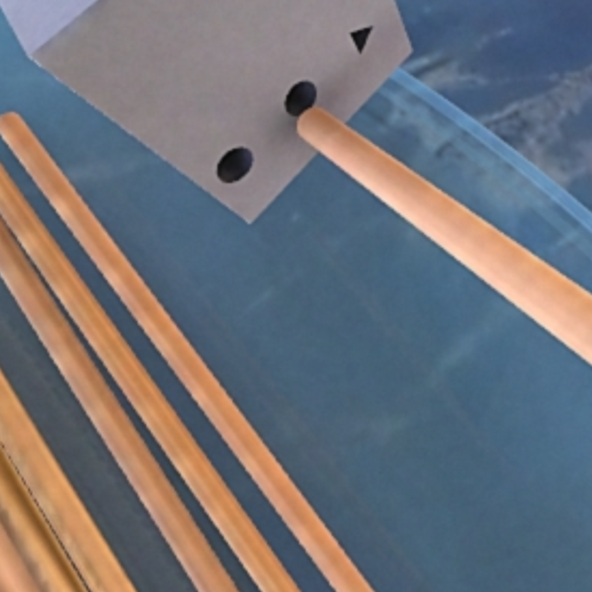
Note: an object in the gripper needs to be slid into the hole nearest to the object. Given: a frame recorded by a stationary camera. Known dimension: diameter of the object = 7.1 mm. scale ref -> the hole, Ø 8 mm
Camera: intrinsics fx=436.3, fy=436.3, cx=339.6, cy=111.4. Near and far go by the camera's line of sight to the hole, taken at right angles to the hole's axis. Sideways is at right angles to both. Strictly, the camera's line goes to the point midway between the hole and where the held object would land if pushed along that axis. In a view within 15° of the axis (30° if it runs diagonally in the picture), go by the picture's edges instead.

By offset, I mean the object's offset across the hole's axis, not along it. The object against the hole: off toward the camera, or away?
away
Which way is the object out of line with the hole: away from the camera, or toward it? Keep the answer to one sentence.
It is out of line away from the camera.
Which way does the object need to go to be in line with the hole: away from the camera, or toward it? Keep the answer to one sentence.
It needs to go toward the camera.
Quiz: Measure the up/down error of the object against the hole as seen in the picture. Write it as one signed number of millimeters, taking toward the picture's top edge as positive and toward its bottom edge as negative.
-2.8 mm
